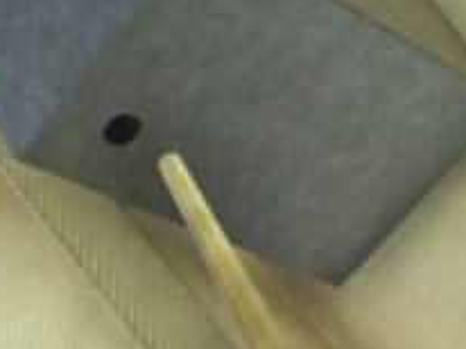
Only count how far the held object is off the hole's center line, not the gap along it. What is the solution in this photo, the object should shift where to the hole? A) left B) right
A
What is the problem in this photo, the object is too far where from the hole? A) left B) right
B
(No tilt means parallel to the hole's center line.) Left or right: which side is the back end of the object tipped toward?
Left
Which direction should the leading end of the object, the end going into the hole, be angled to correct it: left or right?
left
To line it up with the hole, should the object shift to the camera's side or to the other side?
the other side
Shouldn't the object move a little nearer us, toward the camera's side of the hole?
No
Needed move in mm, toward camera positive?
-1.4 mm
